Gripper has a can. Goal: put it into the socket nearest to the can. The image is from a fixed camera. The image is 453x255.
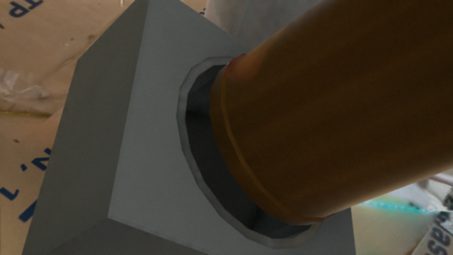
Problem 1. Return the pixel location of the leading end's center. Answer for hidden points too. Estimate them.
(274, 140)
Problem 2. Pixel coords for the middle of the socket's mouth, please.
(260, 146)
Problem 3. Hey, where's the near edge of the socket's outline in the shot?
(202, 178)
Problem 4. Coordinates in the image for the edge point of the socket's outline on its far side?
(304, 122)
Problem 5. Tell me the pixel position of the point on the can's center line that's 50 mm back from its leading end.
(384, 81)
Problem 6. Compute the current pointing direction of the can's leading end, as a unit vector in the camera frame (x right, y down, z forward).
[-0.68, 0.41, 0.61]
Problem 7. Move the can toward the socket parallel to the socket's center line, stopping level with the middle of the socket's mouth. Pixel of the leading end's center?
(272, 141)
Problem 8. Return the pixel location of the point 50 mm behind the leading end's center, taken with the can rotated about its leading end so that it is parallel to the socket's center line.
(383, 80)
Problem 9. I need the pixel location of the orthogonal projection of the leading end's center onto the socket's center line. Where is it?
(263, 145)
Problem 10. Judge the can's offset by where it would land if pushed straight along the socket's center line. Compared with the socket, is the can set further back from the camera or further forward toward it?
Further back
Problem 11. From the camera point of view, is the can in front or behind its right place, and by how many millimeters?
Behind, 8.0 mm
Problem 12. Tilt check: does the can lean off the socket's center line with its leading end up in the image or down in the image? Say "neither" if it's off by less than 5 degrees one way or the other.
neither
